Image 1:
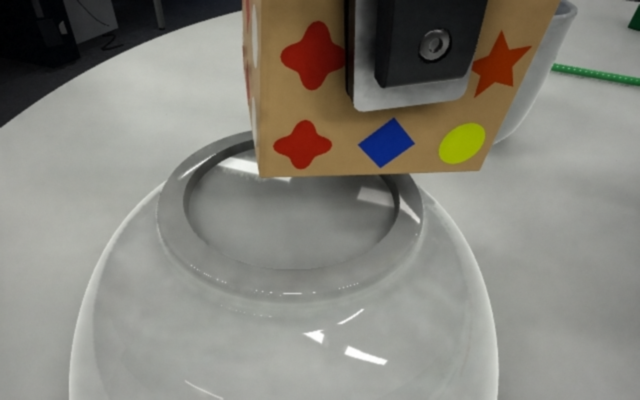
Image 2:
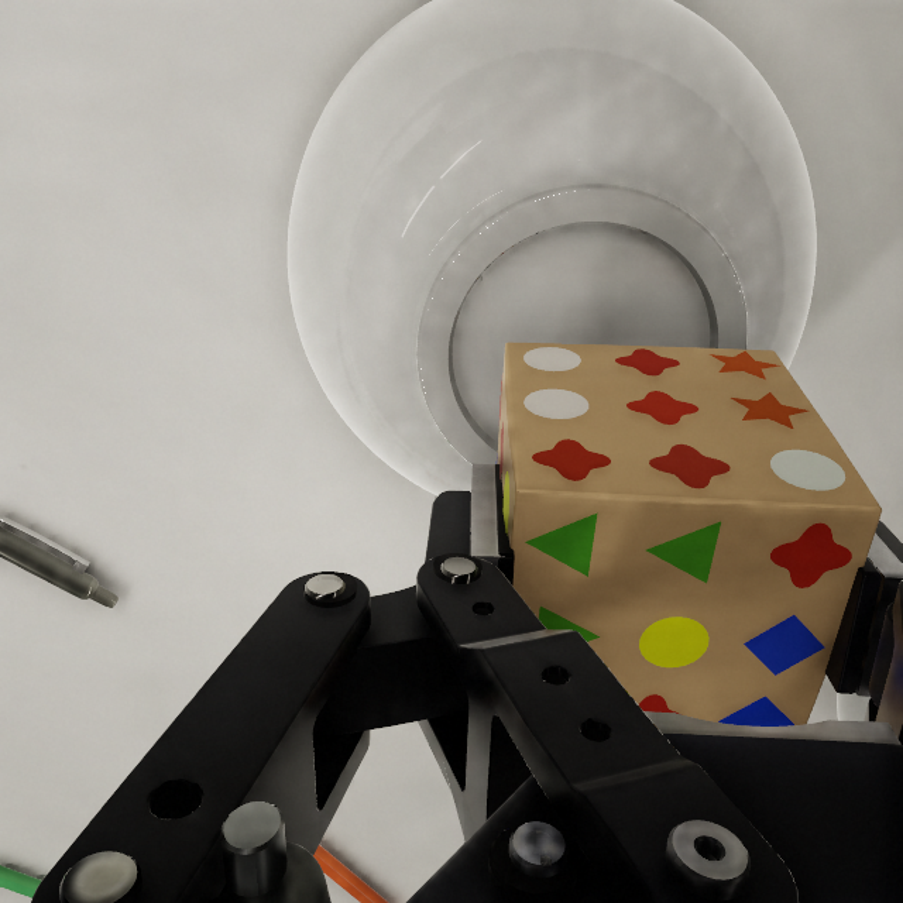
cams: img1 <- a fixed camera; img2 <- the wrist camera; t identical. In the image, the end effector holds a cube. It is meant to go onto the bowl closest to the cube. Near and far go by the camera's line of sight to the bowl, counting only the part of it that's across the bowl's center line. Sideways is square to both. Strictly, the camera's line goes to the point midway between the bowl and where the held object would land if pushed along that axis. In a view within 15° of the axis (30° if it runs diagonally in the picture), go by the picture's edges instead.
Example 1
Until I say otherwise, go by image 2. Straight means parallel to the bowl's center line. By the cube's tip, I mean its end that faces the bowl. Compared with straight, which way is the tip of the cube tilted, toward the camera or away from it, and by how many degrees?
Toward the camera, 2.4°
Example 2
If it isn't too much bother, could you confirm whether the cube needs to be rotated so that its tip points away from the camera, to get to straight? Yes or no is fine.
Yes
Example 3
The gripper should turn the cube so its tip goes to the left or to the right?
So the tip goes to the left.
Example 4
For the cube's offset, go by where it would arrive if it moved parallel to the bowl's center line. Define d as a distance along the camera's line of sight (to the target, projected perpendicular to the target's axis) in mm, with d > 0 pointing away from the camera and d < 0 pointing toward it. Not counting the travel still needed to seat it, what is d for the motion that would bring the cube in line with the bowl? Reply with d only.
-17.7
